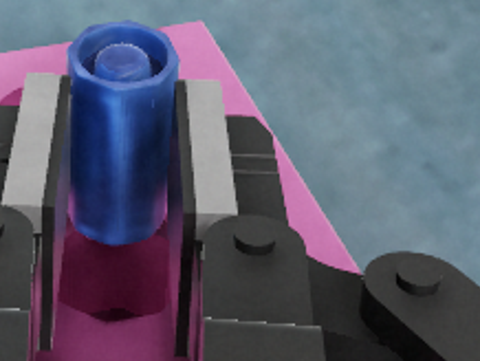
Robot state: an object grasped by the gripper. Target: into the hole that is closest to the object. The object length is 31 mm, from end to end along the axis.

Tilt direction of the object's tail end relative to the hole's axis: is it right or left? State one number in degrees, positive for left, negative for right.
-1

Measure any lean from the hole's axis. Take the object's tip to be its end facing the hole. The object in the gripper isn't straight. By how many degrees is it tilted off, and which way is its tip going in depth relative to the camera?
2°, tip away from the camera

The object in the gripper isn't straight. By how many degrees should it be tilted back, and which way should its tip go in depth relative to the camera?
2°, tip toward the camera

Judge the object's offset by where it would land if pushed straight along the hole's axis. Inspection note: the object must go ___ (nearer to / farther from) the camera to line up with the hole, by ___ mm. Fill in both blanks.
Nearer to, 11.5 mm

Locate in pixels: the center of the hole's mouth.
(115, 270)

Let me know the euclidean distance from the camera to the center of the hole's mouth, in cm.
21.6 cm

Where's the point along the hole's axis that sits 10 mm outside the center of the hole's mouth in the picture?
(117, 220)

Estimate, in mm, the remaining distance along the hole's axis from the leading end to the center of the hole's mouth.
1.4 mm

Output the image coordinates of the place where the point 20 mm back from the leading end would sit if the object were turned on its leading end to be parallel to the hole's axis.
(119, 109)

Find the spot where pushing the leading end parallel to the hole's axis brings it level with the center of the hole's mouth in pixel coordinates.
(116, 217)
